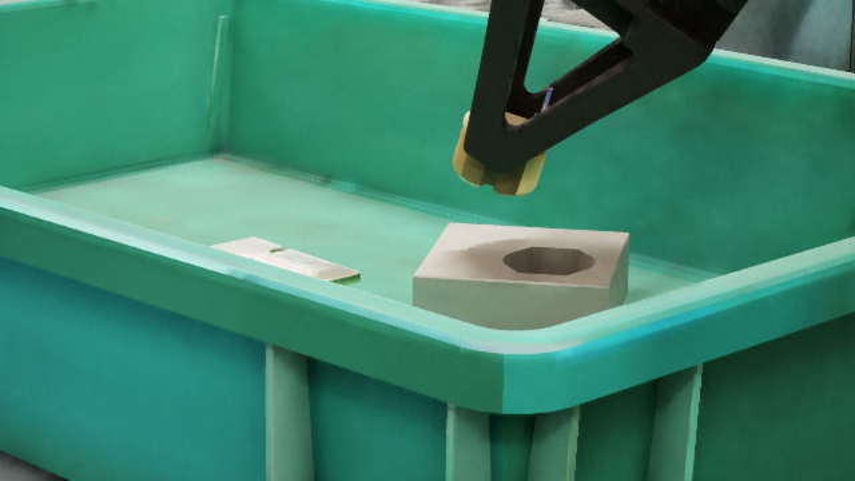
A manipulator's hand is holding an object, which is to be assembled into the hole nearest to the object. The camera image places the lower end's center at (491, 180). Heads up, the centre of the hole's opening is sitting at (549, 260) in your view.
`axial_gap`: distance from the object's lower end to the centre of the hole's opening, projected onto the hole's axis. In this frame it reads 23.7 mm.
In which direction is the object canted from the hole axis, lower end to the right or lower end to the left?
left
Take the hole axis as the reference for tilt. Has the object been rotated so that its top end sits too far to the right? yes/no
yes
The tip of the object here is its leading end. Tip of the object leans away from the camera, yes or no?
Yes
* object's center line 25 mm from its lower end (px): (515, 106)
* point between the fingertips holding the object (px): (490, 148)
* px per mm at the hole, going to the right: 3.3
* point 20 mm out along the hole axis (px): (550, 197)
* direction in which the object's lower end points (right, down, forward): [-0.27, 0.89, 0.37]
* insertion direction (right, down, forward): [-0.01, 0.96, 0.26]
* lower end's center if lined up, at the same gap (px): (550, 185)
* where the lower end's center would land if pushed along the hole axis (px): (490, 256)
